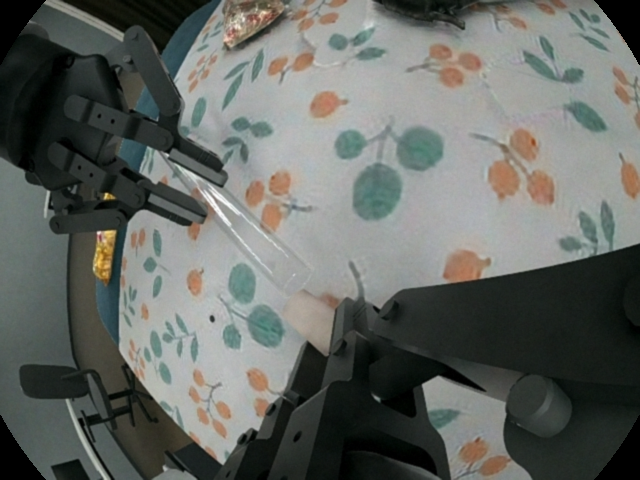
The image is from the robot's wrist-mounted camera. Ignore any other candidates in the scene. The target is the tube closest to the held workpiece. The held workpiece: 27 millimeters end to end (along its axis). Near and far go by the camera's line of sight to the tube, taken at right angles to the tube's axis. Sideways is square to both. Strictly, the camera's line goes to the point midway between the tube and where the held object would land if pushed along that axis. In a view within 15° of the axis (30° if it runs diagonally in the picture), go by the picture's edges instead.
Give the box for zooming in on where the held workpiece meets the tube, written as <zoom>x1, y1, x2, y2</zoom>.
<zoom>240, 240, 340, 340</zoom>
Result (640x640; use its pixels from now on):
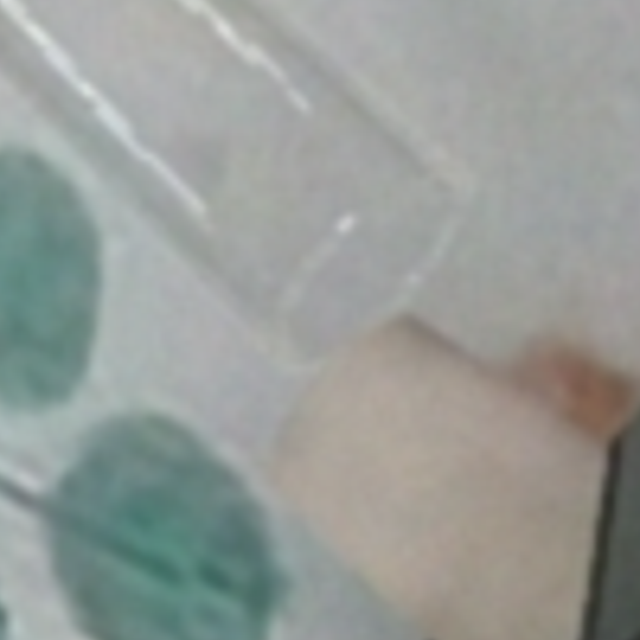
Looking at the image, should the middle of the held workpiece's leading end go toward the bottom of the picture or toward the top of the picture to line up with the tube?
up
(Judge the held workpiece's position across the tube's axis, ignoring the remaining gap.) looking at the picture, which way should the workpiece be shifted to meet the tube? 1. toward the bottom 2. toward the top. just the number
2
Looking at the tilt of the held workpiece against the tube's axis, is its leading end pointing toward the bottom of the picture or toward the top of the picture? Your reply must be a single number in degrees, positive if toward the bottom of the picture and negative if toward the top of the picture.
5
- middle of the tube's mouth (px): (376, 272)
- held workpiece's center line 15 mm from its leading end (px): (504, 531)
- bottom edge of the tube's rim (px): (292, 358)
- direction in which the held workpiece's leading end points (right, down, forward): [-0.77, -0.53, 0.36]
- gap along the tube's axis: 4.6 mm
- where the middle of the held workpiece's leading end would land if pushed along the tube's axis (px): (296, 357)
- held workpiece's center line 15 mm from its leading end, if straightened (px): (490, 545)
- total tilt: 5°
